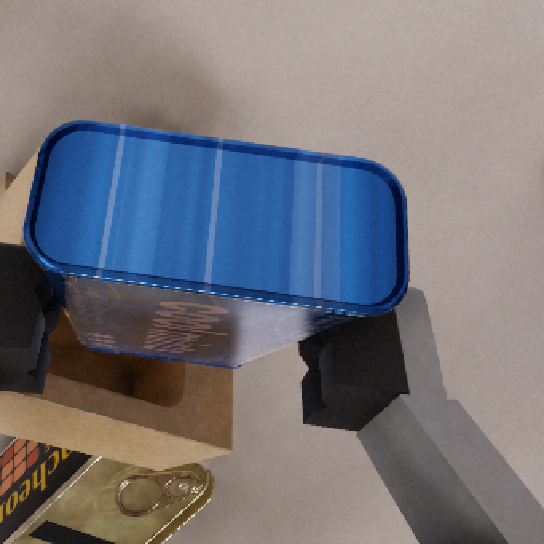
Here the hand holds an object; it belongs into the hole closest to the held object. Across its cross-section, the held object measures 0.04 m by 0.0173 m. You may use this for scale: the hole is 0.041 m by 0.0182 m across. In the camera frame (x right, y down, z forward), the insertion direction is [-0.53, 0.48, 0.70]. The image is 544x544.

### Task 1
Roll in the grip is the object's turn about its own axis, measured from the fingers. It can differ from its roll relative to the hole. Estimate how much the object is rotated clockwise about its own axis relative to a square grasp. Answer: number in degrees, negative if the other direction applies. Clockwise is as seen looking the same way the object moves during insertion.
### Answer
1
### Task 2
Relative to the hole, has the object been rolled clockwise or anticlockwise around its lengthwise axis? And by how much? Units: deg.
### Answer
3 deg anticlockwise
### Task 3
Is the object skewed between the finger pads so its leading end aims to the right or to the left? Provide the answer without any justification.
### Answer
Left
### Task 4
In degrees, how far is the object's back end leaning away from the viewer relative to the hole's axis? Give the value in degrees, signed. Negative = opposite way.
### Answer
-31
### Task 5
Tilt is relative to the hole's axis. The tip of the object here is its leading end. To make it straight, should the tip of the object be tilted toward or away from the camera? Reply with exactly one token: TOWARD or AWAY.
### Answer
TOWARD
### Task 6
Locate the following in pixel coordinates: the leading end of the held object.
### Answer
[165, 319]
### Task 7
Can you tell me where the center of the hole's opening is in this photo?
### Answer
[117, 354]
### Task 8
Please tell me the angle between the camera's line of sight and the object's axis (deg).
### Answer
9
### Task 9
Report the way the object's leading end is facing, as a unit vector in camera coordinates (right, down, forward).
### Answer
[-0.06, 0.37, 0.93]
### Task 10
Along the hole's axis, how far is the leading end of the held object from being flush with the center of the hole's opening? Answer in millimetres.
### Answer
22 mm
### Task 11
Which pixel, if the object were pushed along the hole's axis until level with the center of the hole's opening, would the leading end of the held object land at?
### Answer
[117, 347]
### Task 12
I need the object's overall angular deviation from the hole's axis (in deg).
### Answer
31
